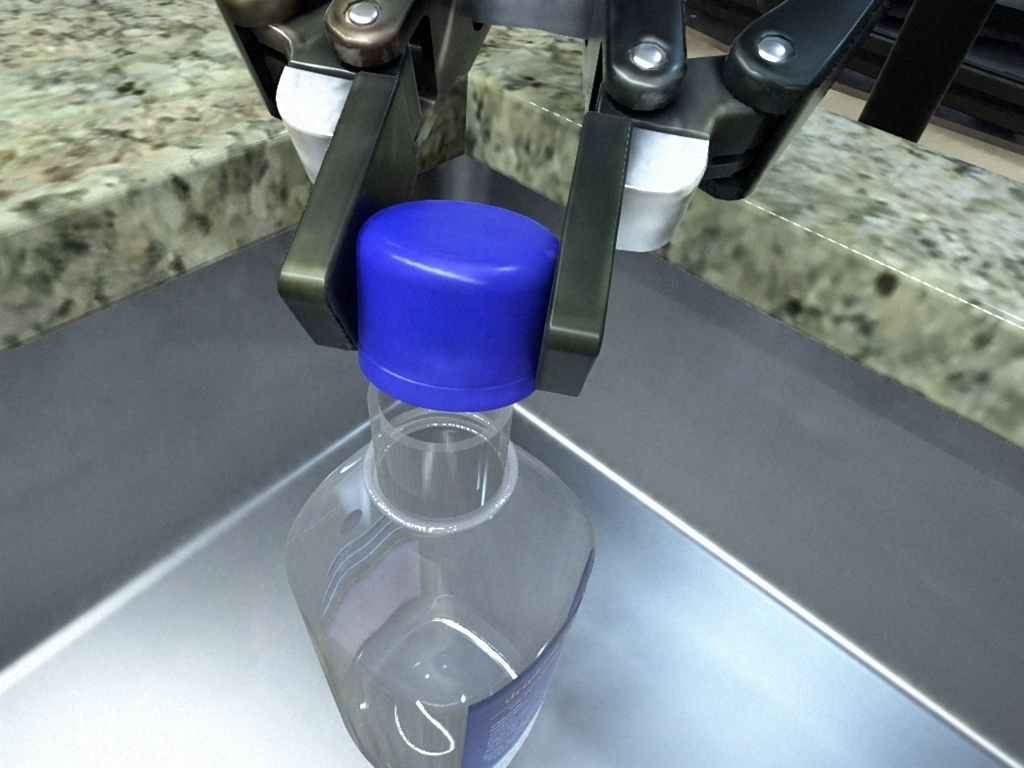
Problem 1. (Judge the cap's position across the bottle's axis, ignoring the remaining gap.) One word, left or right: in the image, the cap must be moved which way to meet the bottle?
left
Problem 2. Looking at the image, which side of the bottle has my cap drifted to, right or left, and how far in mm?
Right, 1.7 mm
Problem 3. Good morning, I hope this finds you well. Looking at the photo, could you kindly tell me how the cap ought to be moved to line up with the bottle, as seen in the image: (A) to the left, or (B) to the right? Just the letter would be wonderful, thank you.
A
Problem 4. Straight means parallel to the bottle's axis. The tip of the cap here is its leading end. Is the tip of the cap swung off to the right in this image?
No.
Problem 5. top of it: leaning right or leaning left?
right
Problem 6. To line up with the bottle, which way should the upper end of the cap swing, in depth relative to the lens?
Toward the lens
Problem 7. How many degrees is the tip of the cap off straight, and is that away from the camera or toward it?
14°, toward the camera
